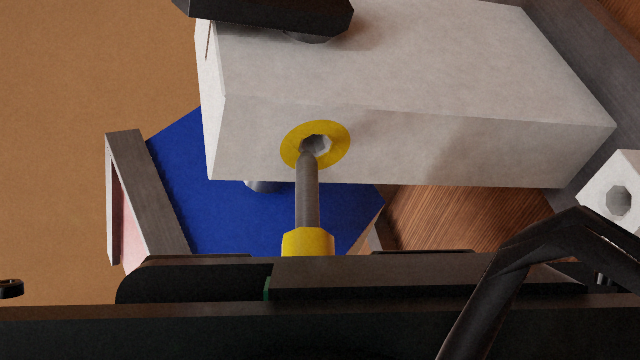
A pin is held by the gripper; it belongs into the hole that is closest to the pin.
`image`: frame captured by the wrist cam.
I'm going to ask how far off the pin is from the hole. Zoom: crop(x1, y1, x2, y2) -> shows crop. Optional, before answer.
crop(250, 90, 370, 210)
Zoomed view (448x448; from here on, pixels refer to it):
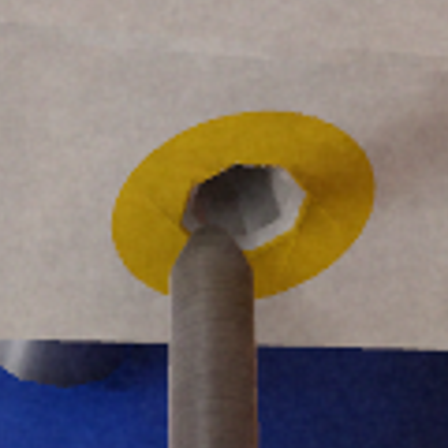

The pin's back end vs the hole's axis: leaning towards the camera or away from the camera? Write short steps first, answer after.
If it were straight, the pin would be seen about 47° from end-on
It's seen about 50° from end-on
Its back end leans 50 - 47 = 3° away from the camera, so its leading end points towards the camera
Answer: away

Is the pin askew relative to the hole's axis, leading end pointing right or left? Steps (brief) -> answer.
Leading end at [211, 236]
20 mm back along its center line: [213, 405]
If it were straight, that would be at [253, 392]
The difference has a component of 42.0 px left
At about 11.07 px/mm, that's 42.0 / 11.07 = 3.8 mm
Its back end leans asin(3.8 / 20) = 11° that way, so its leading end points right
Answer: right
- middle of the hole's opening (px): [244, 211]
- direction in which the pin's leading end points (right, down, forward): [-0.02, -0.80, 0.60]
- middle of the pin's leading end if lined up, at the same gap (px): [246, 219]
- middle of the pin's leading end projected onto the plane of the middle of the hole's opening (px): [209, 228]
